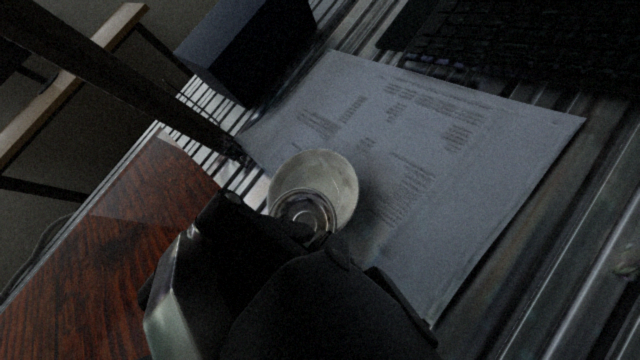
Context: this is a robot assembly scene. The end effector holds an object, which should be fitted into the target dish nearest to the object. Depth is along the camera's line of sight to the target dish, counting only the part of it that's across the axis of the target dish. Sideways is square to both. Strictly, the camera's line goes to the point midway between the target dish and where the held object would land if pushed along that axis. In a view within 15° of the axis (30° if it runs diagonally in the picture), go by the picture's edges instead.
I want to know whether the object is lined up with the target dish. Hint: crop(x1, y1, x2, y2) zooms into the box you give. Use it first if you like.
crop(180, 20, 520, 360)
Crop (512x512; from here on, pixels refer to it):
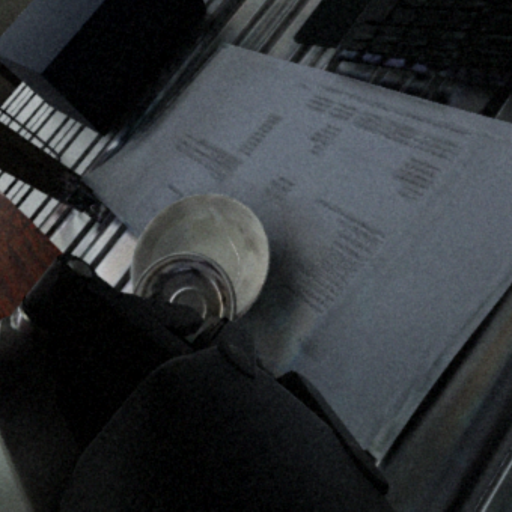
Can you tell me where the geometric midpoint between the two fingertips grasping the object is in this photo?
x=218, y=338
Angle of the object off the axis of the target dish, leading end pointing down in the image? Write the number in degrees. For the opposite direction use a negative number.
-1
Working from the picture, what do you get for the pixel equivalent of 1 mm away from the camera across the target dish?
1.3
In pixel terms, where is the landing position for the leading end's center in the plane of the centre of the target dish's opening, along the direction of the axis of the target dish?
x=191, y=310
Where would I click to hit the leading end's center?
x=189, y=309
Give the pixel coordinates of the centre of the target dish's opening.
x=193, y=258
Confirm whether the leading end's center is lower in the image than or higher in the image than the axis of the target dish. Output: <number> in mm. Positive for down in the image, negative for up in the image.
29.3
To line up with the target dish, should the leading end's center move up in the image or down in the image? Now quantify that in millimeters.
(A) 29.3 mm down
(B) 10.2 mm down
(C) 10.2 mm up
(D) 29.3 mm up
D
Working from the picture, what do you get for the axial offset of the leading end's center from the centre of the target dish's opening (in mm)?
4.2 mm
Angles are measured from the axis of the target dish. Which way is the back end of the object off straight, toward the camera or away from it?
Toward the camera, by 6°.
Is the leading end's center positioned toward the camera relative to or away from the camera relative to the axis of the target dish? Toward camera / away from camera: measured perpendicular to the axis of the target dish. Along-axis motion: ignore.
toward
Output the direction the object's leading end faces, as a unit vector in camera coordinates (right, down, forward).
[0.29, 0.32, 0.90]
